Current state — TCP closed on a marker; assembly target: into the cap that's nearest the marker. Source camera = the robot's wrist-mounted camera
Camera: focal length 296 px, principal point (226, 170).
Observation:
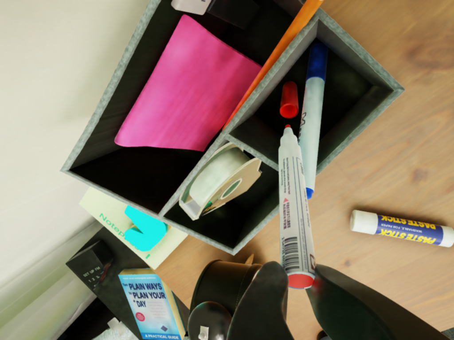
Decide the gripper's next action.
Tilt the marker's tail end 4° left and 5° away from the camera, pivoting on its leading end. Move the marker 3 mm away from the camera. Then guide it straight in.
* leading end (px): (287, 125)
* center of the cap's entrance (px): (289, 111)
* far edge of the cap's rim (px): (288, 117)
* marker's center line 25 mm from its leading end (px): (289, 146)
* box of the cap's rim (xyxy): [281, 104, 296, 117]
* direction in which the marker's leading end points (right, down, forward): [0.11, -0.68, 0.72]
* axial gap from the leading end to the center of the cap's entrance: 23 mm
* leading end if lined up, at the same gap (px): (288, 129)
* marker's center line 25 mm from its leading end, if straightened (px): (286, 148)
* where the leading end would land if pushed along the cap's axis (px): (288, 107)
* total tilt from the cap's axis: 6°
